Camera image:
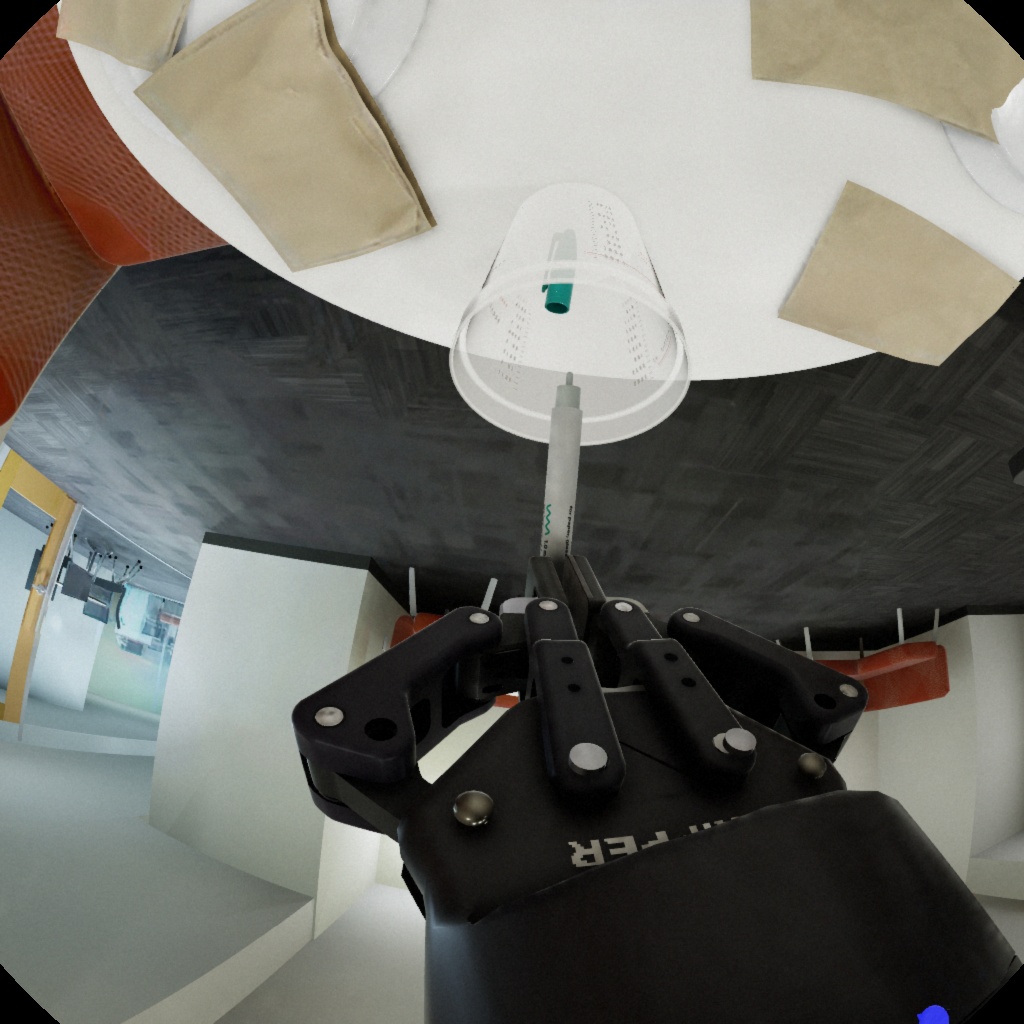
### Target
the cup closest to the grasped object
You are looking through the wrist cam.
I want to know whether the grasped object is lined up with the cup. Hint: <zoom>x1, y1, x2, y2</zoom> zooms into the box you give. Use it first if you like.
<zoom>310, 100, 770, 560</zoom>
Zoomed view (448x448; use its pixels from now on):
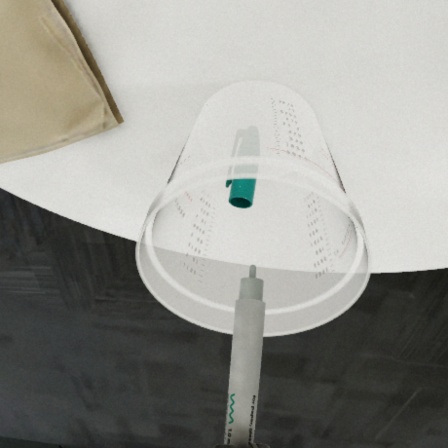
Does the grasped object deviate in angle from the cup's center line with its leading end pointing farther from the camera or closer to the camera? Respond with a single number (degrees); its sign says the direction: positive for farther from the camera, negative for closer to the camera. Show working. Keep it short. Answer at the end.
If it were straight, the grasped object would be seen about 47° from end-on
It's seen about 72° from end-on
Its back end leans 72 - 47 = 25° farther from the camera, so its leading end points closer to the camera
So: -25
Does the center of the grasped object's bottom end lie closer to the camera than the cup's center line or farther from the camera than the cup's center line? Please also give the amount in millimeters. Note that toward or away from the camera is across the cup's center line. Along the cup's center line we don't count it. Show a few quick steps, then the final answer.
Leading end at [253, 264], cup at [253, 271]
Gap along the axis ≈ 0.4 mm
Pushed straight in, it lands at [253, 263]
Its miss has a component of 7.2 px closer to the camera
Scale that way ≈ 1.7 px/mm
Offset = 7.2 / 1.7 = 4.2 mm
So: 4.2 mm closer
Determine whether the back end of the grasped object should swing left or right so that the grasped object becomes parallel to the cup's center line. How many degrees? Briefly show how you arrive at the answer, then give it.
Leading end at [253, 264]
50 mm back along its center line: [243, 392]
If it were straight, that would be at [247, 375]
The difference has a component of 3.3 px left
At about 2.82 px/mm, that's 3.3 / 2.82 = 1.2 mm
Its back end leans asin(1.2 / 50) = 1° that way, so its leading end points right
So: 1 deg right
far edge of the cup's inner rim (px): [250, 335]
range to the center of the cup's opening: 18.5 cm
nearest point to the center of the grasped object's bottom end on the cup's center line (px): [253, 271]
